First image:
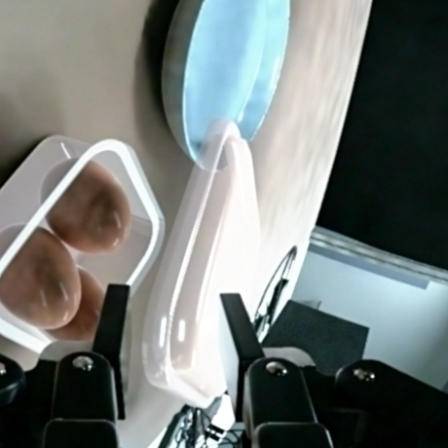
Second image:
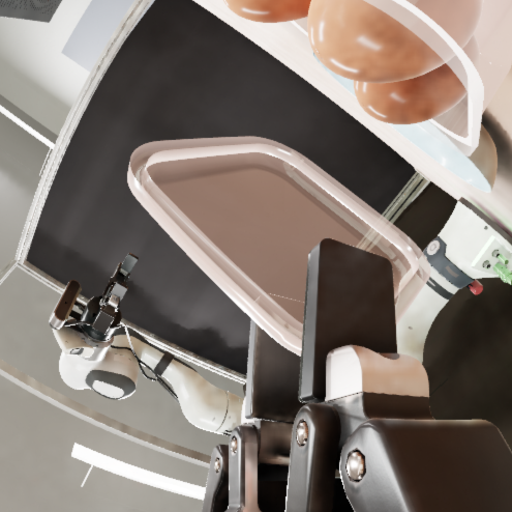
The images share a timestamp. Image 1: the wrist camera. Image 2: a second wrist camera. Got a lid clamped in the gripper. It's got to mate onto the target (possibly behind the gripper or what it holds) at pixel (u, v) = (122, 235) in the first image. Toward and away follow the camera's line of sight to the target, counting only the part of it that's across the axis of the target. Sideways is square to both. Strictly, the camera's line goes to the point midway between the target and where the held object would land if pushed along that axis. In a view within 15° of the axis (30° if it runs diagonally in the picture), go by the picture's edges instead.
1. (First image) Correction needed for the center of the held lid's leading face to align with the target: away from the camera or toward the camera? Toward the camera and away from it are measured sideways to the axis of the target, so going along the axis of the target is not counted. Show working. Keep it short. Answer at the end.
The first image: leading end at (207, 276), target at (122, 235)
The second image: leading end at (298, 212), target at (369, 113)
Let g be the gap along the axis, d the offset away from the first image's camera, and s the offset downward in the first image
s ≈ 0.2 mm
In the first image it looks 37.2 mm out along the axis: 0.87 g + 0.49 d = 37.2
In the second image it looks 1.6 mm across the axis (right is positive): -0.79 d - 0.61 s = 1.6
Solving: g = 44.0 mm, d = -2.2 mm
Final answer: Away
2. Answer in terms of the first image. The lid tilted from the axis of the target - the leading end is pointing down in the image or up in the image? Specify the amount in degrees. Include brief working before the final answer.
Leading end at (207, 276)
10 mm back along its center line: (232, 280)
If it were straight, that would be at (230, 286)
The difference has a component of 6.4 px up in the image
At about 2.51 px/mm, that's 6.4 / 2.51 = 2.5 mm
Its tail end leans asin(2.5 / 10) = 14° that way, so its leading end points down in the image
Final answer: 14° down
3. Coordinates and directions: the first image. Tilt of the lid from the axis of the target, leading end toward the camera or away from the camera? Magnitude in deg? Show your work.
If it were straight, the lid would be seen about 73° from end-on
It's seen about 76° from end-on
Its tail end leans 76 - 73 = 3° away from the camera, so its leading end points toward the camera
Final answer: 3° toward
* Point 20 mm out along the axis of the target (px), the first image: (160, 253)
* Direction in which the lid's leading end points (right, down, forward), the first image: [-0.97, -0.07, 0.24]
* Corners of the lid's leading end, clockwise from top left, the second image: (105, 145), (277, 135), (440, 261), (351, 386)
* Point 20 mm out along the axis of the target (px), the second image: (335, 157)
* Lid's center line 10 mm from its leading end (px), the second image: (286, 233)
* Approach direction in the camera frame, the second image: [0.61, -0.77, -0.18]
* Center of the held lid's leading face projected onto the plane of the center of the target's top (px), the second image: (373, 115)
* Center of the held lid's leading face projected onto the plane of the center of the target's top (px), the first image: (120, 234)
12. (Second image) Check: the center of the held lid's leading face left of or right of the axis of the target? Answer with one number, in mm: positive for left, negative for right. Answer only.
-1.6
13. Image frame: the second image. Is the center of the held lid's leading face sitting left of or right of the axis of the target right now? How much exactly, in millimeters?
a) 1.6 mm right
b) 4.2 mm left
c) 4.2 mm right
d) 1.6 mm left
a
